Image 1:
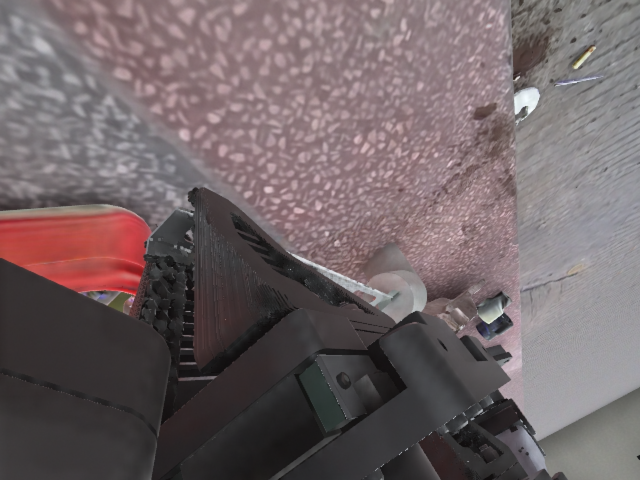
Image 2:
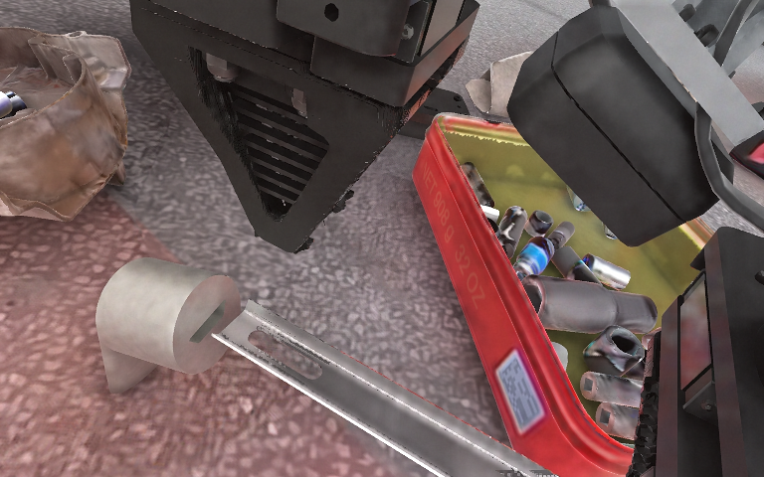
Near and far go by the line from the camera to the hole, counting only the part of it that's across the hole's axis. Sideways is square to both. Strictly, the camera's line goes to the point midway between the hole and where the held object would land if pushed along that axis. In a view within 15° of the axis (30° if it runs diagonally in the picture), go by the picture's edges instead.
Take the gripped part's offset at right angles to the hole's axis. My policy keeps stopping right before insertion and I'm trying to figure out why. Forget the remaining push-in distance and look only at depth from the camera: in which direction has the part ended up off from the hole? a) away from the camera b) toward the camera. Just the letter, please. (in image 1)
a

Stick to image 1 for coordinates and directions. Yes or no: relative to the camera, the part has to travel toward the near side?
Yes

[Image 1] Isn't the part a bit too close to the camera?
No

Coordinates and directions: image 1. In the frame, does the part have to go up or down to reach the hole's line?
It has to go up in the frame.

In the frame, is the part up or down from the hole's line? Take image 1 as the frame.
It's down from the line in the frame.

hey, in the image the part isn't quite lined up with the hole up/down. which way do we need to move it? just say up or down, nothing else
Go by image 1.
up

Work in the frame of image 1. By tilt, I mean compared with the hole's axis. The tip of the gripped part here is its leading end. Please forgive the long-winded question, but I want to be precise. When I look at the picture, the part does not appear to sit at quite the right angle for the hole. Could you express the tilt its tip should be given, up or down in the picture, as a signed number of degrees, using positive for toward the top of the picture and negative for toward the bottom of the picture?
+14°

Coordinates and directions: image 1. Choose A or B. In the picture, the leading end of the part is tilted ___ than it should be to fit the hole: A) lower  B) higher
A
